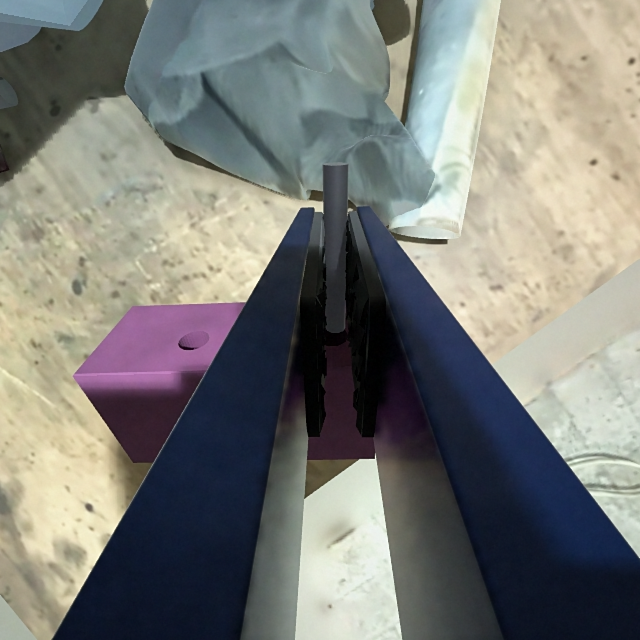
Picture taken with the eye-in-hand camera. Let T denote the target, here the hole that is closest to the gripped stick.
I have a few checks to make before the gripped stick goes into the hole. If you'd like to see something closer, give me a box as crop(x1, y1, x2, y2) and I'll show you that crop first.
crop(270, 240, 420, 390)
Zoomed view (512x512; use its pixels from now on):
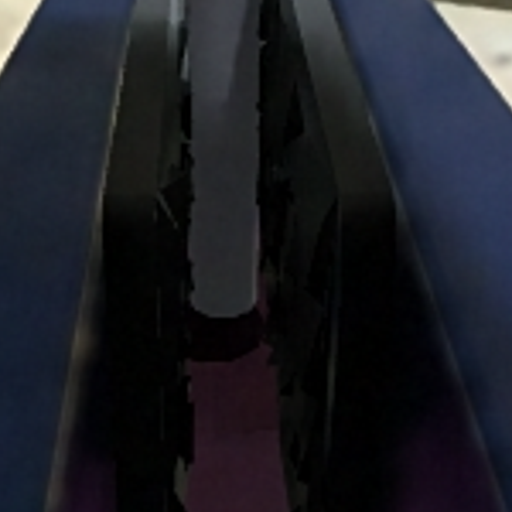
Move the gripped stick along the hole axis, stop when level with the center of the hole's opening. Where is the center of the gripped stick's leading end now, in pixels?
(222, 305)
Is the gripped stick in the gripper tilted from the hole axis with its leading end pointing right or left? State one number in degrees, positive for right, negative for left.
-1.4
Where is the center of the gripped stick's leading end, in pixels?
(222, 299)
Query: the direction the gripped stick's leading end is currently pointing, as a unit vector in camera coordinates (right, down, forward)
[0.02, 0.85, 0.53]
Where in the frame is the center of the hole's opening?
(213, 327)
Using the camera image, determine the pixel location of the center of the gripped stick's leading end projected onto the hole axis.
(213, 321)
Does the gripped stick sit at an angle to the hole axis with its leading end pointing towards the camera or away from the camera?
towards
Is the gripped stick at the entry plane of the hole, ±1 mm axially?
yes
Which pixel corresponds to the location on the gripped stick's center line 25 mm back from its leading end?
(223, 27)
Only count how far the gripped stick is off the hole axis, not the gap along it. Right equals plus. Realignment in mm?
-1 mm
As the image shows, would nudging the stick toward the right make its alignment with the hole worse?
Yes
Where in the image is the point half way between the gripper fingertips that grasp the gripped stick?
(222, 61)
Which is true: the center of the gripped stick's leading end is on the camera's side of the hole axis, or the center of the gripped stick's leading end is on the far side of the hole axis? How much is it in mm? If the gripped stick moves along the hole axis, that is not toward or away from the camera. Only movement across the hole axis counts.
far side, 3 mm
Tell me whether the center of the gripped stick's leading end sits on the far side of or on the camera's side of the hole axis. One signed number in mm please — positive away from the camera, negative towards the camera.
3
